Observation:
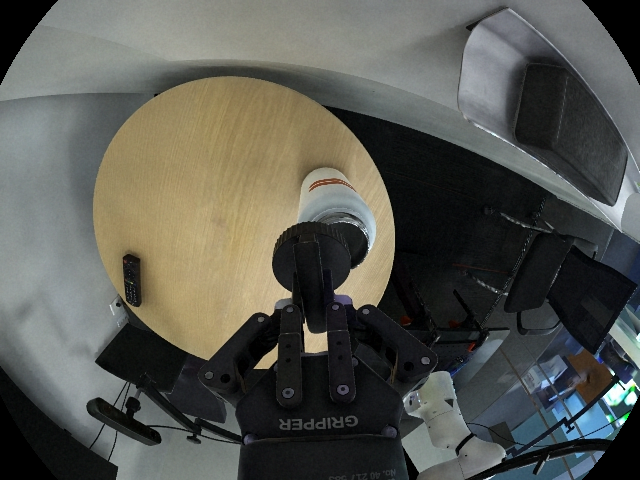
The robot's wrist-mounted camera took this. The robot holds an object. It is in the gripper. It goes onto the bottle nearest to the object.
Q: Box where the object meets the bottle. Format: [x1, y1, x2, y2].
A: [260, 170, 430, 340]
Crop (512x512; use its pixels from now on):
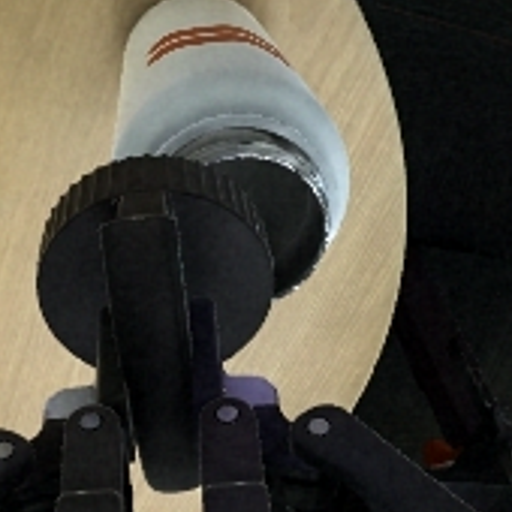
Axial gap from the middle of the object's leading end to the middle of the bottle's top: 15.0 mm
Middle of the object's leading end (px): [154, 254]
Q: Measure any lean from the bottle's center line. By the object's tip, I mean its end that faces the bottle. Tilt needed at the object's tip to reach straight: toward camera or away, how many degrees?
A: Away, 6°
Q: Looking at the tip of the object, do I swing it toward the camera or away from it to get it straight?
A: Away
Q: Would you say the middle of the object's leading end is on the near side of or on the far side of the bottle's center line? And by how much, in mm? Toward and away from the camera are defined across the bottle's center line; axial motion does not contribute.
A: 6.0 mm to the near side
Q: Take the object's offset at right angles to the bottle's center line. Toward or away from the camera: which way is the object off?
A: Toward the camera
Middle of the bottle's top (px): [243, 235]
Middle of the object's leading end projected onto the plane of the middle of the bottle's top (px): [153, 232]
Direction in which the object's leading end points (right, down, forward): [-0.06, -0.52, 0.86]
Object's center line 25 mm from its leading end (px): [156, 305]
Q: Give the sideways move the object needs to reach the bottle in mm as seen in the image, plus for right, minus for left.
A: +28.6 mm
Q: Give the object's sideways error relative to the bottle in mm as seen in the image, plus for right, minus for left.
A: -28.6 mm
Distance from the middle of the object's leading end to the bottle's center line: 29.2 mm
